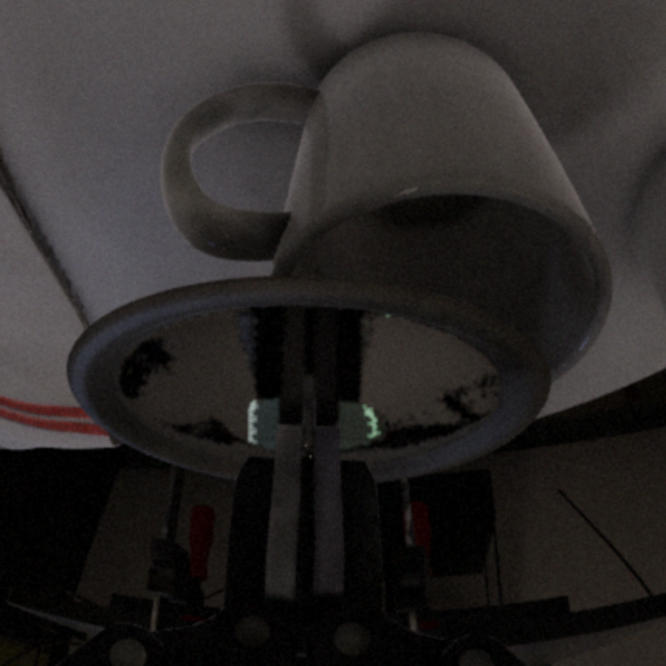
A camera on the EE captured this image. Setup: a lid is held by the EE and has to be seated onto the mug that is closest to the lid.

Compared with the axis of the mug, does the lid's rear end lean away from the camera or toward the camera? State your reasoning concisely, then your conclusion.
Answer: If it were straight, the lid would be seen about 58° from end-on
It's seen about 67° from end-on
Its rear end leans 67 - 58 = 9° away from the camera, so its leading end points toward the camera
Answer: away
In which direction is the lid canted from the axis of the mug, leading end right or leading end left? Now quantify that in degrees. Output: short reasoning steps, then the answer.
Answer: Leading end at (307, 411)
10 mm back along its center line: (307, 456)
If it were straight, that would be at (303, 453)
The difference has a component of 2.1 px right
At about 4.91 px/mm, that's 2.1 / 4.91 = 0.4 mm
Its rear end leans asin(0.4 / 10) = 2° that way, so its leading end points left
Answer: left, 2 deg
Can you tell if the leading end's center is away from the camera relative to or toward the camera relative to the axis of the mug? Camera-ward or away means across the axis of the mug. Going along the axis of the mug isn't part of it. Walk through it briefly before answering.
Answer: Leading end at (307, 411), mug at (443, 330)
Gap along the axis ≈ 20.6 mm
Pushed straight on, it lands at (315, 337)
Its miss has a component of 5.8 px away from the camera
Scale that way ≈ 2.79 px/mm
Offset = 5.8 / 2.79 = 2.1 mm
Answer: away
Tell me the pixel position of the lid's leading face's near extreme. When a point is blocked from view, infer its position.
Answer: (273, 293)
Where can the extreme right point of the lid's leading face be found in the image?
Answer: (506, 401)
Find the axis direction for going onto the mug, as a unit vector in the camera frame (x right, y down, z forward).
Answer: [0.03, -0.72, 0.69]
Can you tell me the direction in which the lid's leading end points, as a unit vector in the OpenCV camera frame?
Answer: [-0.02, -0.82, 0.57]
